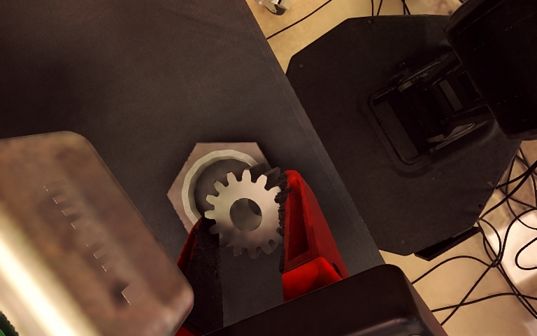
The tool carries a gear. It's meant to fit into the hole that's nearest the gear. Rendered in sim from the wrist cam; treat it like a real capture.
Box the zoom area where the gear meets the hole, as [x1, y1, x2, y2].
[170, 106, 400, 336]
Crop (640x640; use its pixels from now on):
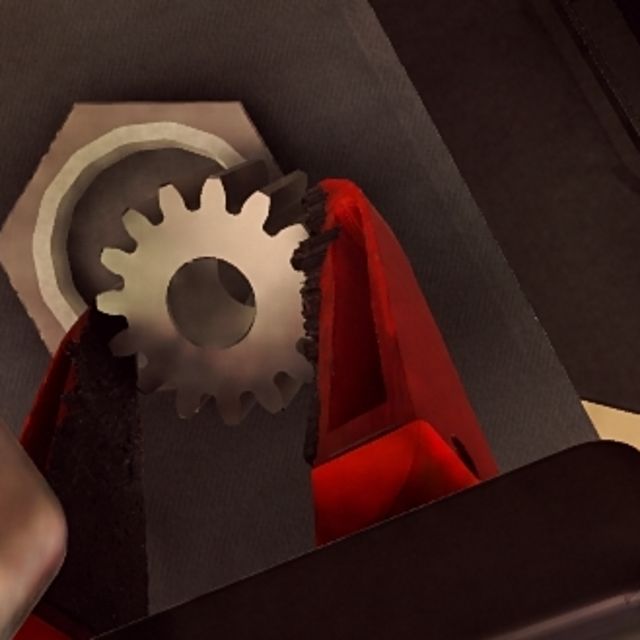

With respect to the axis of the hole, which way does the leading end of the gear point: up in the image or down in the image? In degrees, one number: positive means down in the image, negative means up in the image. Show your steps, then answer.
Leading end at (255, 268)
20 mm back along its center line: (221, 295)
If it were straight, that would be at (254, 270)
The difference has a component of 25.3 px down in the image
At about 5.93 px/mm, that's 25.3 / 5.93 = 4.3 mm
Its tail end leans asin(4.3 / 20) = 12° that way, so its leading end points up in the image
Answer: -12

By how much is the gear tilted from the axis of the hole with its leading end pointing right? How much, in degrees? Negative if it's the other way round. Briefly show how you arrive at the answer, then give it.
Leading end at (255, 268)
20 mm back along its center line: (221, 295)
If it were straight, that would be at (254, 270)
The difference has a component of 33.2 px left
At about 5.9 px/mm, that's 33.2 / 5.9 = 5.6 mm
Its tail end leans asin(5.6 / 20) = 16° that way, so its leading end points right
Answer: 16

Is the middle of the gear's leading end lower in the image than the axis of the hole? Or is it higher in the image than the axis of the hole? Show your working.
Leading end at (255, 268), hole at (156, 244)
Gap along the axis ≈ 11.2 mm
Pushed straight in, it lands at (256, 267)
Its miss has a component of 22.7 px down in the image
Scale that way ≈ 4.93 px/mm
Offset = 22.7 / 4.93 = 4.6 mm
Answer: Lower

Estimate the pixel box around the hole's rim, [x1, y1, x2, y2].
[50, 138, 262, 351]

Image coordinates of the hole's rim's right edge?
(263, 244)

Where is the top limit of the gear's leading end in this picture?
(248, 158)

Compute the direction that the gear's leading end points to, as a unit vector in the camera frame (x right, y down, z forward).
[0.27, -0.13, 0.95]

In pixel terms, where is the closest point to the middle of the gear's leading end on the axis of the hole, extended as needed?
(149, 244)
